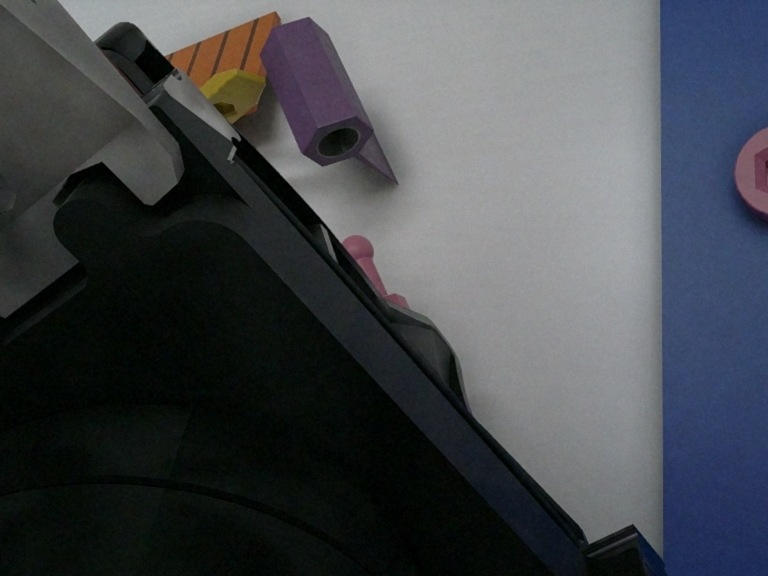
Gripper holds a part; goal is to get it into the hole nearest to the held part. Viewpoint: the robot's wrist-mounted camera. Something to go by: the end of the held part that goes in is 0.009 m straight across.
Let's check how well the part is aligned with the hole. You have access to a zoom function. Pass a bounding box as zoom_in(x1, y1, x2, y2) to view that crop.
zoom_in(200, 70, 430, 300)
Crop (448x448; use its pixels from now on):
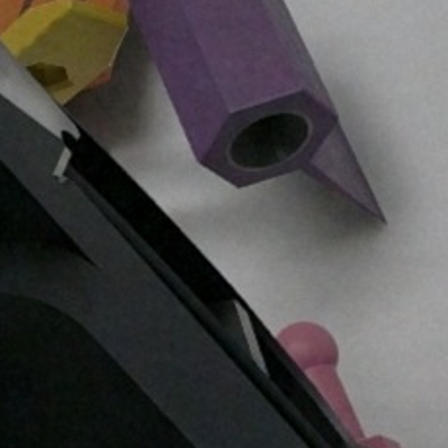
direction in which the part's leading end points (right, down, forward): [-0.37, -0.84, 0.39]
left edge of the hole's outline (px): x=231, y=158
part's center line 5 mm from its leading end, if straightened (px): x=305, y=358
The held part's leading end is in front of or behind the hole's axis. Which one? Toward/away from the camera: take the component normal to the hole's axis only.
behind
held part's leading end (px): x=292, y=327
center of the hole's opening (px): x=269, y=141
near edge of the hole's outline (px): x=260, y=118
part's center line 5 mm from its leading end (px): x=306, y=358
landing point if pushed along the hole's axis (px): x=229, y=182
